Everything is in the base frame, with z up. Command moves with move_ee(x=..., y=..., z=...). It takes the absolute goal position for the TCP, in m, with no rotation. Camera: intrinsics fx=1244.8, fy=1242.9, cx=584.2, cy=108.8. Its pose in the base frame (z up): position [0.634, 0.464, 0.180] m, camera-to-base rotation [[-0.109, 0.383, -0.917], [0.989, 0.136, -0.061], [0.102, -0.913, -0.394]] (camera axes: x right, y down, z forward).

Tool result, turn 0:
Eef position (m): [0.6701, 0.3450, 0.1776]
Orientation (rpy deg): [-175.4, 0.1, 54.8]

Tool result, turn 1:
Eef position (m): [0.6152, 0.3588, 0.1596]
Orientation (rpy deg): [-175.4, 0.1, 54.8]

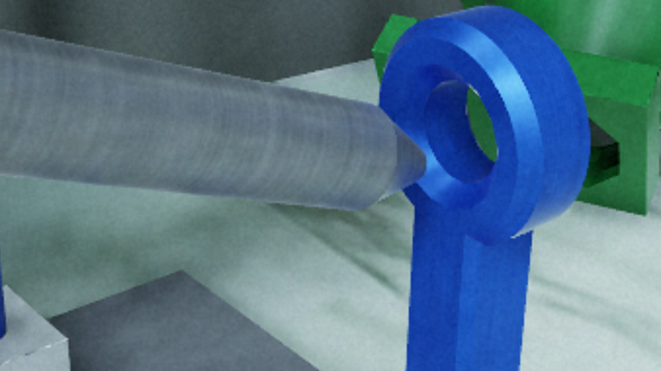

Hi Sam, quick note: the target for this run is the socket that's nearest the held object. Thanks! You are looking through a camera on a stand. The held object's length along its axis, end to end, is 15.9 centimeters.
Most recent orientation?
[-175.4, 0.1, 54.8]
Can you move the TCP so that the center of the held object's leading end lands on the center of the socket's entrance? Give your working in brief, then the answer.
Now at [0.6152, 0.3588, 0.1596]
Move by [-0.0031, 0.0027, 0.0025]
x: 0.6152 - 0.0031 = 0.6121
y: 0.3588 + 0.0027 = 0.3615
z: 0.1596 + 0.0025 = 0.1621
=> move_ee(x=0.6121, y=0.3615, z=0.1621)
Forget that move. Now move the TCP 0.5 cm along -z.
move_ee(x=0.6152, y=0.3588, z=0.1546)
